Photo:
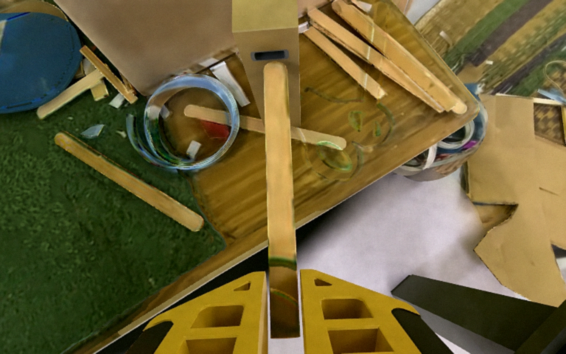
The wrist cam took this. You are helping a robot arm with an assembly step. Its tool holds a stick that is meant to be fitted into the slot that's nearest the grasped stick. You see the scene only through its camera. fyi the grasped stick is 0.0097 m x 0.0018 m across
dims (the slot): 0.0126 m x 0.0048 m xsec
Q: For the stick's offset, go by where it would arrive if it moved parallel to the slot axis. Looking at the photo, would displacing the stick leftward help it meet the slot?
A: Yes

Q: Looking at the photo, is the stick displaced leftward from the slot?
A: No

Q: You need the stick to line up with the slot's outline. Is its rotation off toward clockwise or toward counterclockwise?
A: It's off toward clockwise.

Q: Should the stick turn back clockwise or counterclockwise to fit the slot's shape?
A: counterclockwise

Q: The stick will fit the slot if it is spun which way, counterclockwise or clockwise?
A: counterclockwise
